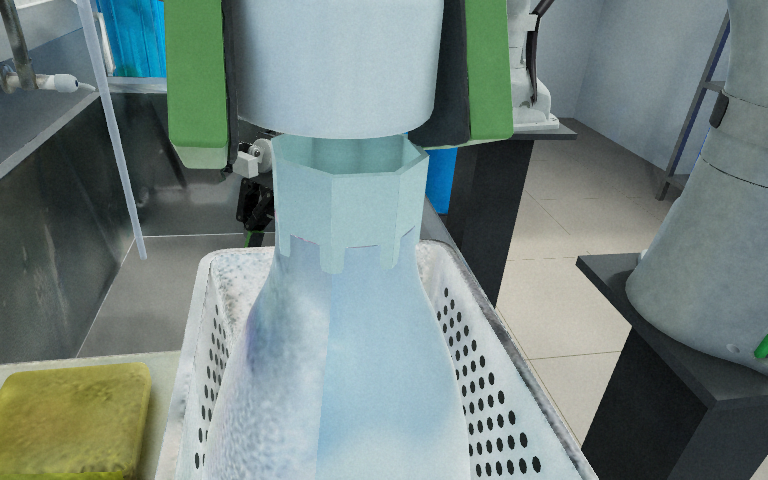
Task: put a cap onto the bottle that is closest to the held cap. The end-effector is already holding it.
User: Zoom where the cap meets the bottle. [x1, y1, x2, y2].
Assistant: [120, 0, 460, 340]
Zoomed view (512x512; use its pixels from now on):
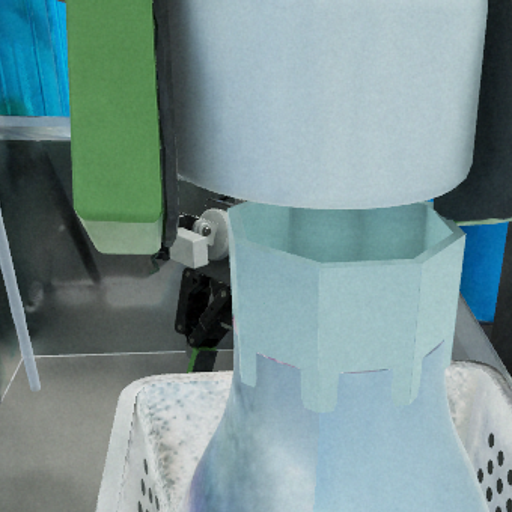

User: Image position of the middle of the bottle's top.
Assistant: [344, 220]

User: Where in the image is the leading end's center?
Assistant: [319, 165]

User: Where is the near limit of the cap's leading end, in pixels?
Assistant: [316, 215]

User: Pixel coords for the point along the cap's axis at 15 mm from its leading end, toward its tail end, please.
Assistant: [322, 23]

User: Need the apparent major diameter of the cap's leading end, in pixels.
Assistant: 303 px

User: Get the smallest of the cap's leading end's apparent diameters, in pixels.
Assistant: 87 px

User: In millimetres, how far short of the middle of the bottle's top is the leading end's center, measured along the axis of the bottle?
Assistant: 6.8 mm

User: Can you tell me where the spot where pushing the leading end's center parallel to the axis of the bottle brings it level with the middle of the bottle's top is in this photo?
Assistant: [319, 221]

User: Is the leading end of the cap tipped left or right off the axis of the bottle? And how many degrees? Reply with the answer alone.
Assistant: Left, 1°

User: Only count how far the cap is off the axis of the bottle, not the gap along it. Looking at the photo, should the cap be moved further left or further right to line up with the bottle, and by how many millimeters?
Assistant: Further right, 3.1 mm
